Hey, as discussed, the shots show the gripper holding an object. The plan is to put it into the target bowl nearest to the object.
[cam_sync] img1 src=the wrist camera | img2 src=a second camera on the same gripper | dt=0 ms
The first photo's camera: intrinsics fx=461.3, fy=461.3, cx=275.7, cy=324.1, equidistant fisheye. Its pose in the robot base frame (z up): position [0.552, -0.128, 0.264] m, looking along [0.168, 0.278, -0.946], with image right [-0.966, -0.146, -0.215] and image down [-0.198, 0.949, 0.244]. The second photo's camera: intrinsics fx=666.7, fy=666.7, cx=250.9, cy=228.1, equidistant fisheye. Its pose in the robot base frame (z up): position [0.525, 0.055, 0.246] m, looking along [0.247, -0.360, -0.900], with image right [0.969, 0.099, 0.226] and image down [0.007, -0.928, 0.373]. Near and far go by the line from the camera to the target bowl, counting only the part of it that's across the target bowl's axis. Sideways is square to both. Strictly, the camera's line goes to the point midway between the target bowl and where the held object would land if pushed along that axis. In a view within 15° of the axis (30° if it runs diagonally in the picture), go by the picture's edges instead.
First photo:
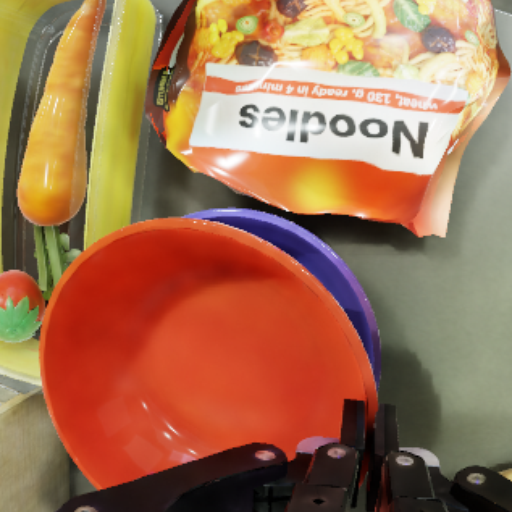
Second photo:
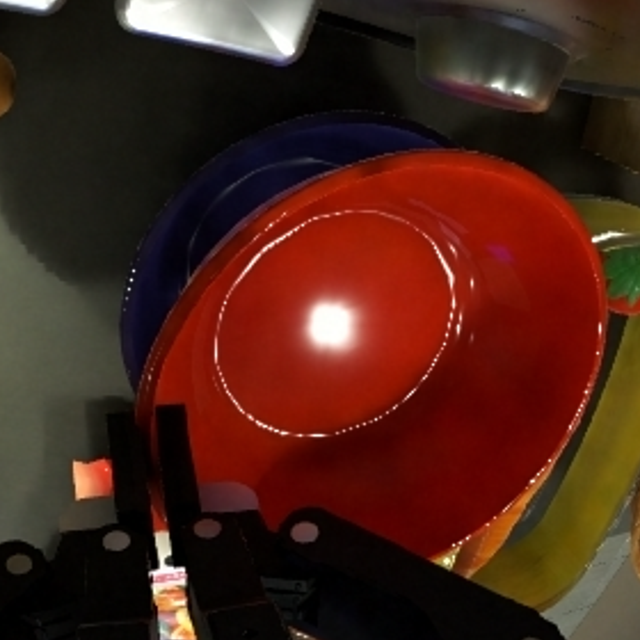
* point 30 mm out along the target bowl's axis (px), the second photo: (369, 372)
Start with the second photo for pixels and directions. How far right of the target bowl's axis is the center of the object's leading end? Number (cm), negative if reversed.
-0.01
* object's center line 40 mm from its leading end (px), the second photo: (393, 397)
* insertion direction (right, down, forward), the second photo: [-0.23, -0.37, 0.90]
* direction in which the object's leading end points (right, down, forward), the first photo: [0.24, -0.29, 0.93]
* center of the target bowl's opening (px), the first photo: (229, 360)
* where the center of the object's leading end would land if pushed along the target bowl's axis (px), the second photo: (334, 321)
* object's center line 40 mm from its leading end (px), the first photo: (191, 403)
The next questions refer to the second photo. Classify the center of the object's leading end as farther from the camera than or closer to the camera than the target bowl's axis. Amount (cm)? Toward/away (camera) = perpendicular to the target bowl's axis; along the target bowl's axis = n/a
closer, 0.05 cm
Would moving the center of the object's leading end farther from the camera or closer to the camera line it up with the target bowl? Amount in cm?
farther, 0.05 cm
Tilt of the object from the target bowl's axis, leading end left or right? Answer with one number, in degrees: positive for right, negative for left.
-2.3
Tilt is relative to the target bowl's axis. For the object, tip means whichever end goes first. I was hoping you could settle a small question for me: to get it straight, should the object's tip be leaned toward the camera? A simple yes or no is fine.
Yes
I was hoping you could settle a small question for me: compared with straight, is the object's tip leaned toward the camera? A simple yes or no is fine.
No
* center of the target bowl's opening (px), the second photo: (335, 322)
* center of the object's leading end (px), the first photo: (226, 365)
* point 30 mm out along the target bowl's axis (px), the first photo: (207, 383)
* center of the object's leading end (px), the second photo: (340, 330)
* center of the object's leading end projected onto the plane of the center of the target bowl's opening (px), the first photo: (230, 361)
